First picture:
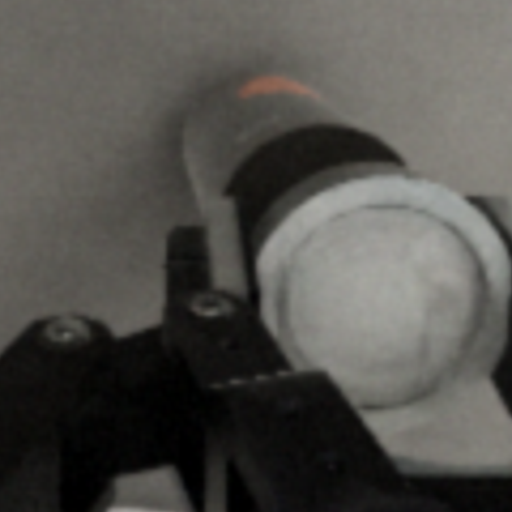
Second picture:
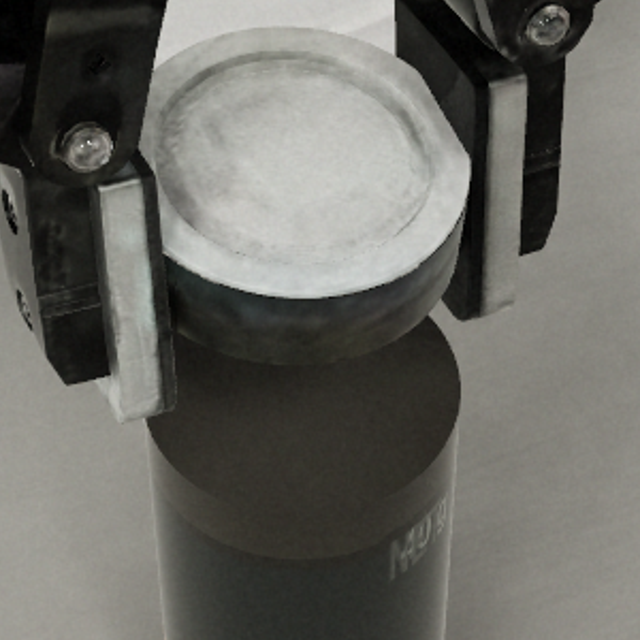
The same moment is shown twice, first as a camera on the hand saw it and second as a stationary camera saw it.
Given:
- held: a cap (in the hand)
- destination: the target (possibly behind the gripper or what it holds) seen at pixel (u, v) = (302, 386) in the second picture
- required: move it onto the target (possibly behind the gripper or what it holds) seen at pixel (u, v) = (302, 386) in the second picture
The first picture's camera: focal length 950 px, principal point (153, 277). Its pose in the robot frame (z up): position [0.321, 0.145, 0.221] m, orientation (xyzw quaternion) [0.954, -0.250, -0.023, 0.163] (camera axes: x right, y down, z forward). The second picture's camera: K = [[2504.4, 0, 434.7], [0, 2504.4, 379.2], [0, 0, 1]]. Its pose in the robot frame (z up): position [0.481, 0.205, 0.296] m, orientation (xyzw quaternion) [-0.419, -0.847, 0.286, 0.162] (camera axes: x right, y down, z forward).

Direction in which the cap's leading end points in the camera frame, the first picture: [0.02, -0.27, 0.96]
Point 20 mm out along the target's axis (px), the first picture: (342, 262)
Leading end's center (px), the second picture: (287, 227)
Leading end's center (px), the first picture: (363, 286)
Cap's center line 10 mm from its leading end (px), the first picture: (376, 304)

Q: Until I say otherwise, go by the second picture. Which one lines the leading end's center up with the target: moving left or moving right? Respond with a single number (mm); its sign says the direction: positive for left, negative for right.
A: -1.6
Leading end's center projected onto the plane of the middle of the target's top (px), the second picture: (289, 383)
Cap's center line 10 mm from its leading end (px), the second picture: (292, 170)
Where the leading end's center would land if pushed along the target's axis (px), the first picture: (325, 234)
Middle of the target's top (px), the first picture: (319, 229)
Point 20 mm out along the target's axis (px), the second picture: (301, 282)

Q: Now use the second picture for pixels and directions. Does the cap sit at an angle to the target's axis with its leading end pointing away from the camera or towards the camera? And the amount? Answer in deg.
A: Away, 2°

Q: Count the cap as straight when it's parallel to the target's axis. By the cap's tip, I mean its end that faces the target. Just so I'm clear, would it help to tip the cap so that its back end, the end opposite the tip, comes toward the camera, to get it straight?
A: No

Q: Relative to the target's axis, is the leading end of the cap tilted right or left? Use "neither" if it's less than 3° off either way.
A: Left

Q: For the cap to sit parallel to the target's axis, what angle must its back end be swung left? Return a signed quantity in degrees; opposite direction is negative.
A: 4
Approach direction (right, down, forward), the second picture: [-0.04, 0.62, 0.78]
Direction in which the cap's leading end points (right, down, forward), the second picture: [-0.11, 0.60, 0.79]

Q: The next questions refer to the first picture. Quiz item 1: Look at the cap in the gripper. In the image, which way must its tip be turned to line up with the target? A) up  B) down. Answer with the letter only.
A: A
